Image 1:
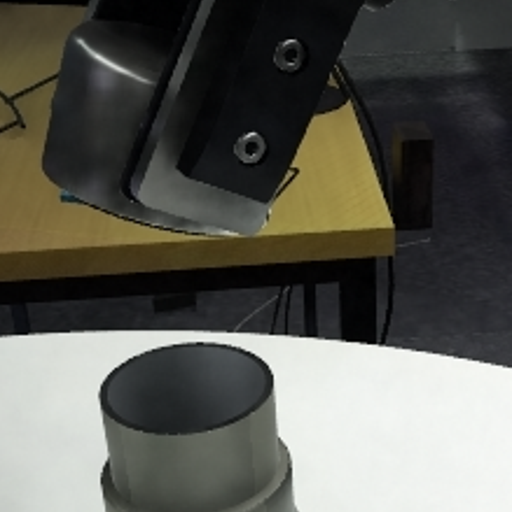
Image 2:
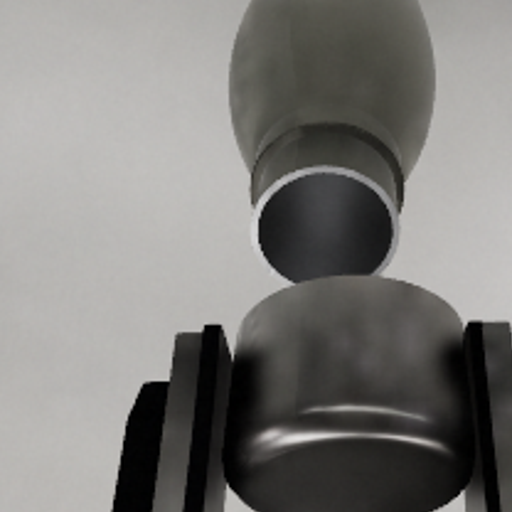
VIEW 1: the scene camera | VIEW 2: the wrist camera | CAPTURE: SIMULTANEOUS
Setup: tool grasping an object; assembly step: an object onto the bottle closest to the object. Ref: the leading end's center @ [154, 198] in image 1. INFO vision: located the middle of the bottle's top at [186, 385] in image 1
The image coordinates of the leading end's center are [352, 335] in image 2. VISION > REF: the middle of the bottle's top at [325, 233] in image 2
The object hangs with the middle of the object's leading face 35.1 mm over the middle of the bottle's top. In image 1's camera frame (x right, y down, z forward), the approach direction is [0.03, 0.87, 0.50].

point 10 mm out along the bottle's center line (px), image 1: [181, 338]
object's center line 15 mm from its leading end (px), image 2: [352, 417]
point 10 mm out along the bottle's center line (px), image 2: [324, 258]
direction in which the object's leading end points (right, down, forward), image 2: [-0.05, -0.69, 0.72]
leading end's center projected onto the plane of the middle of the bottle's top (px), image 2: [352, 231]
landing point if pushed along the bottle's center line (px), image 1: [175, 371]
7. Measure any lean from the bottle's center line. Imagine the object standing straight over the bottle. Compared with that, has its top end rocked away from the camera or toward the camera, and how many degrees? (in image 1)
Away from the camera, 6 degrees.
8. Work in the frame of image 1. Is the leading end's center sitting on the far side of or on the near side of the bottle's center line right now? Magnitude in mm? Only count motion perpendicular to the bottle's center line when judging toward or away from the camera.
5 mm to the far side
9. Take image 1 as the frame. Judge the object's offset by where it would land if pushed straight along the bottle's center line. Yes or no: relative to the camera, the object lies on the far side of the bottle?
Yes
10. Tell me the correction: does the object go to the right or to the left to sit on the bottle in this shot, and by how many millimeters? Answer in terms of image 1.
To the right, 2 millimeters
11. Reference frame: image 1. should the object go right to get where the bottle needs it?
yes
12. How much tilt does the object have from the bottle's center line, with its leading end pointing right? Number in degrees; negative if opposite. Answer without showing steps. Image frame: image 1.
-19
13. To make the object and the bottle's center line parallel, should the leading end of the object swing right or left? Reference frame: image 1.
right
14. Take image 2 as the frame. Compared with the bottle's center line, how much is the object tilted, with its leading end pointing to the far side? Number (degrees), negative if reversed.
-20
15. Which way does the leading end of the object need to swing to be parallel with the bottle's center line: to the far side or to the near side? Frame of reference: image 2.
far side
